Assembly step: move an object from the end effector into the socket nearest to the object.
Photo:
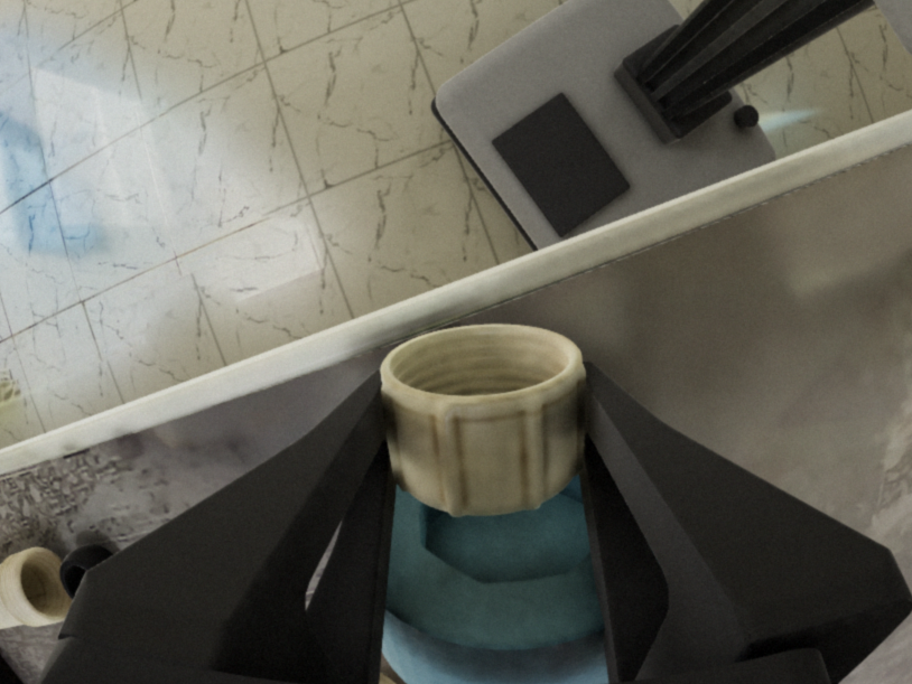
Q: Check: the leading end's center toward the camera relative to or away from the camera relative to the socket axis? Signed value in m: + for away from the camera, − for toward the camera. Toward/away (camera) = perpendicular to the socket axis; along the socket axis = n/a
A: -0.0008

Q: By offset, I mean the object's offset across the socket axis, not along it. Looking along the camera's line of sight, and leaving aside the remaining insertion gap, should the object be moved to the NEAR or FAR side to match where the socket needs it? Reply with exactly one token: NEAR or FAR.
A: FAR

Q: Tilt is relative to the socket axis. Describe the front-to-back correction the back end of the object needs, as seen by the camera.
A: Leaning toward the camera

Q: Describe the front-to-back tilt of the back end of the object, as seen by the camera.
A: Leaning away from the camera

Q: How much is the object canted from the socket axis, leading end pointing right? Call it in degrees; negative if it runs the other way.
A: 0
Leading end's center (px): [488, 467]
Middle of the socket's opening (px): [513, 510]
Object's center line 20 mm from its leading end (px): [482, 379]
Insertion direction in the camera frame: [0.07, 0.94, 0.34]
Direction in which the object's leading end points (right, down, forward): [0.07, 0.97, 0.22]
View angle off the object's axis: 57°
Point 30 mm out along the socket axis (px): [508, 396]

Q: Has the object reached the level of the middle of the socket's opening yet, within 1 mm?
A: No
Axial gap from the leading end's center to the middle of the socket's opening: 0.0133 m
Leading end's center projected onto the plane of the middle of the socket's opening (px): [491, 513]
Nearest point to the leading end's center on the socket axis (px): [511, 464]
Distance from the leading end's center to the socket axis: 0.0048 m
